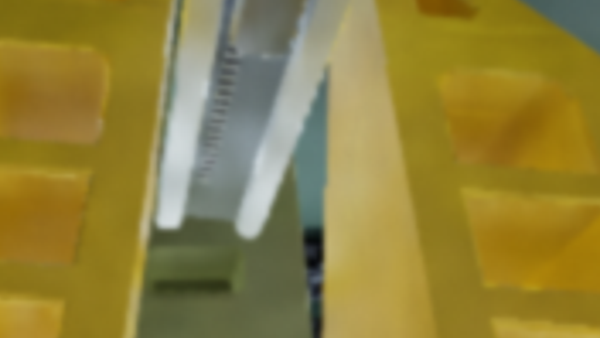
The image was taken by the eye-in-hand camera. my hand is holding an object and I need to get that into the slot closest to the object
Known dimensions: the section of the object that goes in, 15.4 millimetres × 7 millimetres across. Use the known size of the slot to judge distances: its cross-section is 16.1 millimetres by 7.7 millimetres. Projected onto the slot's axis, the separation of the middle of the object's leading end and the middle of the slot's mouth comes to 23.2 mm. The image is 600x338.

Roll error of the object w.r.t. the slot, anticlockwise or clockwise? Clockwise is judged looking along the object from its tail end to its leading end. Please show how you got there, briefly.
Across its leading end, its midline runs from (156, 206) to (260, 217)
Matched to the slot, that would run from (156, 213) to (260, 210)
So it's rolled about 8° clockwise
Answer: Clockwise
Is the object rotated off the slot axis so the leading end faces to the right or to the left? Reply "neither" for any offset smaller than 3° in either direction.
neither
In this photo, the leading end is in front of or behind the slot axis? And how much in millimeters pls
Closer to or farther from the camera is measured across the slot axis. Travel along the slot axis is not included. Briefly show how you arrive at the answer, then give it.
Leading end at (208, 212), slot at (195, 269)
Gap along the axis ≈ 23.2 mm
Pushed straight in, it lands at (193, 269)
Its miss has a component of 0.5 px toward the viewer
Scale that way ≈ 5.97 px/mm
Offset = 0.5 / 5.97 = 0.1 mm
Answer: 0.1 mm in front
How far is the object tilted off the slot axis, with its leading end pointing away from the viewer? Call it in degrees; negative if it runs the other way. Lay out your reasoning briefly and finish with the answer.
Leading end at (208, 212)
50 mm back along its center line: (244, 75)
If it were straight, that would be at (254, 35)
The difference has a component of 40.5 px toward the viewer
At about 7.69 px/mm, that's 40.5 / 7.69 = 5.3 mm
Its tail end leans asin(5.3 / 50) = 6° that way, so its leading end points away from the viewer
Answer: 6
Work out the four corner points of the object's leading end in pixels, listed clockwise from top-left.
(159, 183), (262, 194), (259, 241), (154, 230)
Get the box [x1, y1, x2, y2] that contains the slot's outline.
[145, 245, 246, 294]
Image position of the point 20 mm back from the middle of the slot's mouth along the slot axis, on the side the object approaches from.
(208, 220)
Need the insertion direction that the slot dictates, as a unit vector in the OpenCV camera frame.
[-0.11, 0.58, 0.81]
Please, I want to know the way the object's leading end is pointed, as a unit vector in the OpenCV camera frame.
[-0.09, 0.49, 0.87]
